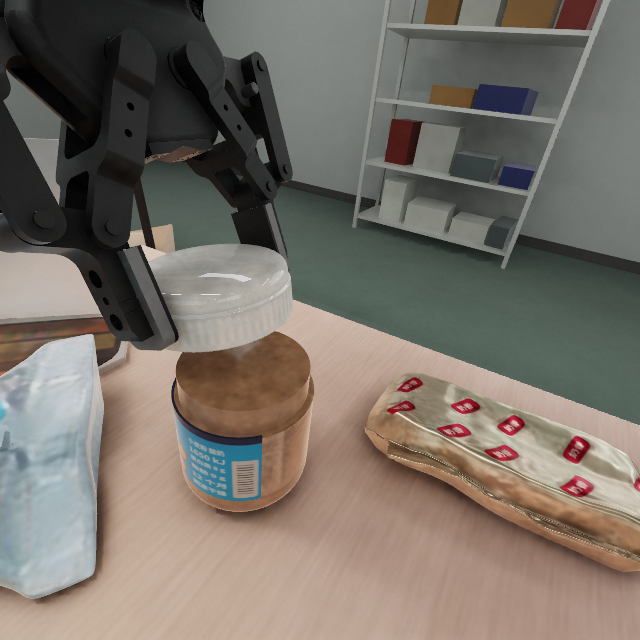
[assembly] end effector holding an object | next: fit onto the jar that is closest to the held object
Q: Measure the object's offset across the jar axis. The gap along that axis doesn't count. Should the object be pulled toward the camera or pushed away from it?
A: pulled
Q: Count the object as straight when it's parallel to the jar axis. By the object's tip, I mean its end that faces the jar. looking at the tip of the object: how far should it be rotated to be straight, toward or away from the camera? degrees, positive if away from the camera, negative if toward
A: +5°
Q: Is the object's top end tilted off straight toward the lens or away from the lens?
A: Away from the lens, 5 degrees.
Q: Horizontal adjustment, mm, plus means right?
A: 11 mm
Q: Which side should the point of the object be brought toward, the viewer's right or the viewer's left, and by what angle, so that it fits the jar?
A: The viewer's left, 7°
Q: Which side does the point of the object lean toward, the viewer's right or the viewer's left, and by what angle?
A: The viewer's right, 7°
